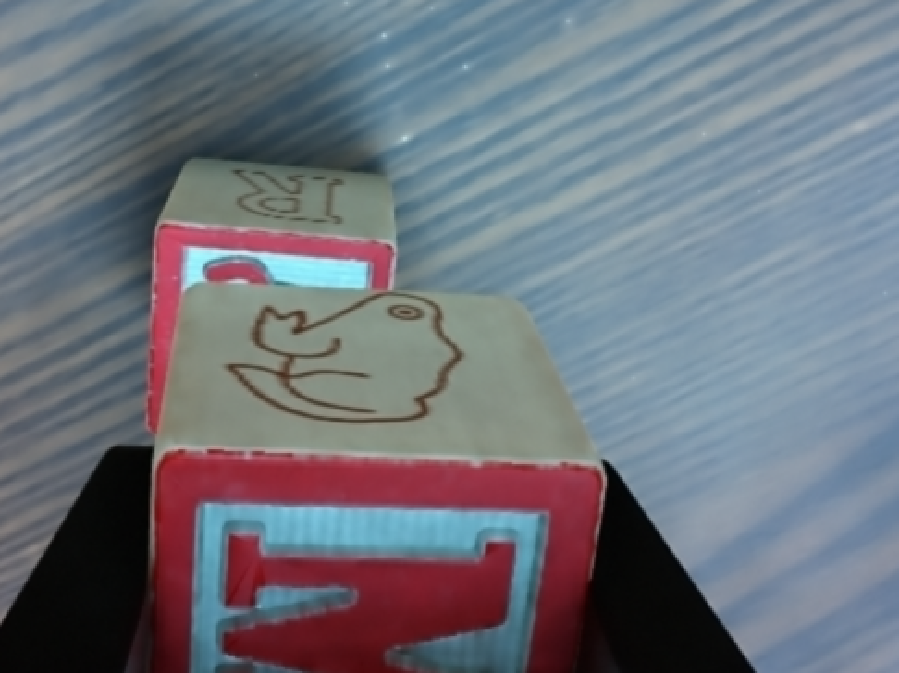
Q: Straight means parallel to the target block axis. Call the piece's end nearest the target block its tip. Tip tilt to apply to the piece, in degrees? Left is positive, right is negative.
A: -3.7°
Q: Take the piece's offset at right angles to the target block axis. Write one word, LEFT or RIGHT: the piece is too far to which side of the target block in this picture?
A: RIGHT
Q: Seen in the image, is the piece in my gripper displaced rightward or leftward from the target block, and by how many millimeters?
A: Rightward, 9 mm
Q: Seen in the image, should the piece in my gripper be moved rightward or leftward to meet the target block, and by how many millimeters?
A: Leftward, 9 mm
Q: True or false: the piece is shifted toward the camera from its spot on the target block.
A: True
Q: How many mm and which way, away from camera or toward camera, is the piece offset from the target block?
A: 12 mm toward the camera.
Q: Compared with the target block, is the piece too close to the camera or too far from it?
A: Too close
